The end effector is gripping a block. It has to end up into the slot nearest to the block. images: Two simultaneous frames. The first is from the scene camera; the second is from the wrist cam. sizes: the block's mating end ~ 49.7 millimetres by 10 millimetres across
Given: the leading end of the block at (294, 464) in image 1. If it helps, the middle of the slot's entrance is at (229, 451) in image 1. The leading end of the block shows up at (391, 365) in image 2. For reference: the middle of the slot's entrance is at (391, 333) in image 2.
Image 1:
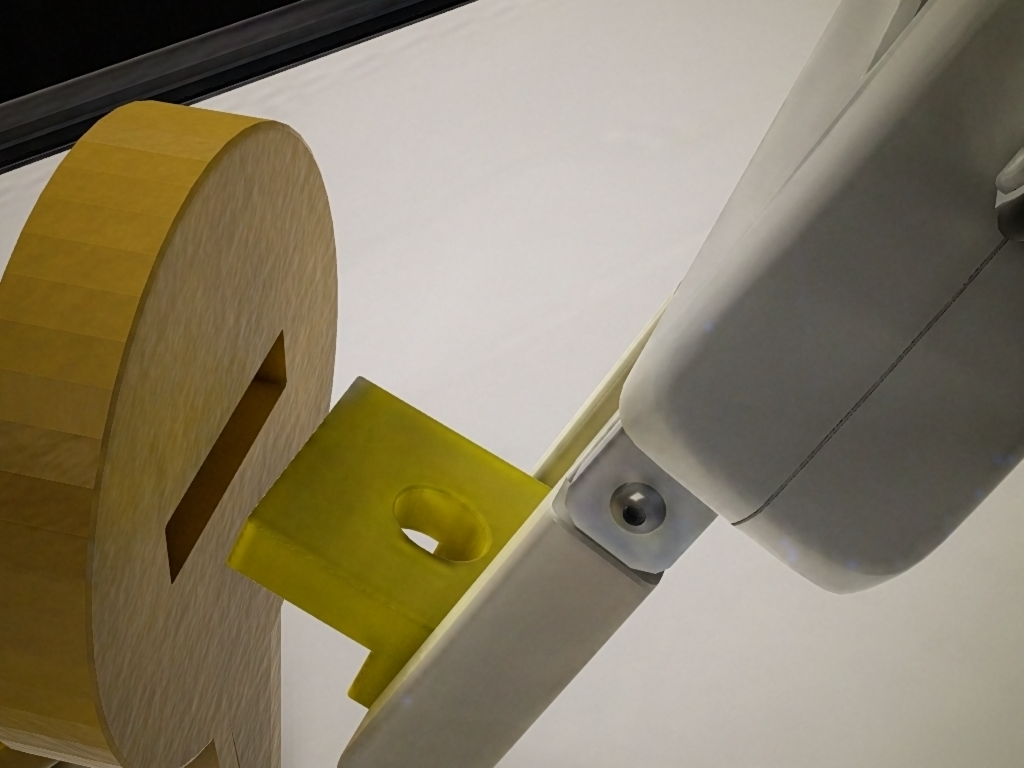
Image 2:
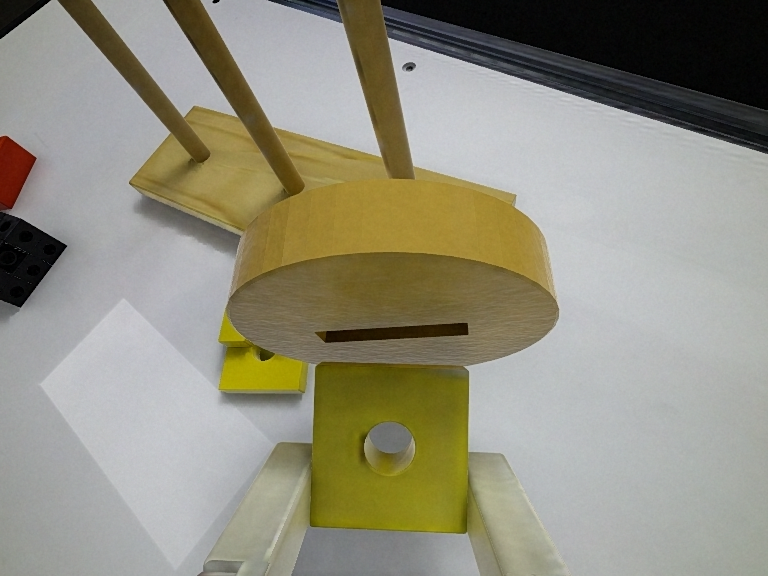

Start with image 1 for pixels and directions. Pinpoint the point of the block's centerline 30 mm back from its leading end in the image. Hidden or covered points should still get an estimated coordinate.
(454, 558)
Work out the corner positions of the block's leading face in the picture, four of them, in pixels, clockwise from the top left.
(359, 373), (337, 416), (222, 564), (246, 518)
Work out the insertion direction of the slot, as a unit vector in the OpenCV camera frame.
[-0.96, -0.18, 0.21]
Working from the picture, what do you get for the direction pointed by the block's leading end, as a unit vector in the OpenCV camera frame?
[-0.86, -0.51, 0.03]
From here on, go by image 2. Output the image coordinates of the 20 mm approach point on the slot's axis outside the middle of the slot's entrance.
(391, 392)
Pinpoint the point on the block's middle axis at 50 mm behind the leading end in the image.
(388, 520)
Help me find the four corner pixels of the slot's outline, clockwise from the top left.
(313, 331), (467, 322), (468, 335), (325, 342)
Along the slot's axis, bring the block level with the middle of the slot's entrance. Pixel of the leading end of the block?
(392, 333)
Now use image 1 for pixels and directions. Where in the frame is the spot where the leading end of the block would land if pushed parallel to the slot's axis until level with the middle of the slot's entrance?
(230, 451)
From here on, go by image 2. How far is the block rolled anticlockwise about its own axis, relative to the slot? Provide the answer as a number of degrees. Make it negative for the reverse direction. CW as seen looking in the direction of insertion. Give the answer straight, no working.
-10
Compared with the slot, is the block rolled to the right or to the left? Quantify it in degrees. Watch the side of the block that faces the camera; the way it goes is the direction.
Right, 10 degrees
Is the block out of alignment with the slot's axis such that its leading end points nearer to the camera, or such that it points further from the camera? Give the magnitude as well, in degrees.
Nearer, 22 degrees
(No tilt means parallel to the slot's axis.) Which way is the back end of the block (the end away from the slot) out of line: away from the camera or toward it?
Away from the camera
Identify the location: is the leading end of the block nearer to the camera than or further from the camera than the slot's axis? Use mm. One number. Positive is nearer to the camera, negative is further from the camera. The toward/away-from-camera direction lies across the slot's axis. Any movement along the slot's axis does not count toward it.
-0.1
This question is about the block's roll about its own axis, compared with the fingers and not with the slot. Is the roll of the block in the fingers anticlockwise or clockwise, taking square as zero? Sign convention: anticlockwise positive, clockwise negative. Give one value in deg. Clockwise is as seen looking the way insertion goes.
1
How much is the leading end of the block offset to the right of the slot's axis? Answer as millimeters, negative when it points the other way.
0.2
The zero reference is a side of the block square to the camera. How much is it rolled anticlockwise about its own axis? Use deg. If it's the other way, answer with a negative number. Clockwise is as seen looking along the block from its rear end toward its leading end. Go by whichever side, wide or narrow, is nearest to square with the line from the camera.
1
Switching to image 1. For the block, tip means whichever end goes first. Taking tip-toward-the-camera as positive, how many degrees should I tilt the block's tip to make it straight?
-11 degrees
